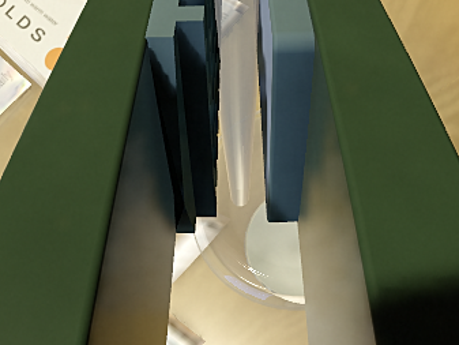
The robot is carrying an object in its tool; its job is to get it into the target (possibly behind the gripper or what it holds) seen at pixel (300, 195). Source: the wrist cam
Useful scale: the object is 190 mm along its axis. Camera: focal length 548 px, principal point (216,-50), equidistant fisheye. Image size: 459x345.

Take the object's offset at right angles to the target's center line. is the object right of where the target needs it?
no
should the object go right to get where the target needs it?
yes
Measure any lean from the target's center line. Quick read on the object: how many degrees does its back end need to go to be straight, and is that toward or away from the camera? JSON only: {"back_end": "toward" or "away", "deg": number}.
{"back_end": "away", "deg": 13}
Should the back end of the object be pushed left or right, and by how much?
Left, 5°
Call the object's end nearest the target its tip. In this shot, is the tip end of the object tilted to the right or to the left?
It's tilted to the left.
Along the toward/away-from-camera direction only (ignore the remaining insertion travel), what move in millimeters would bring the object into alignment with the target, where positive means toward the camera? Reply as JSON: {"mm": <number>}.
{"mm": 6.1}
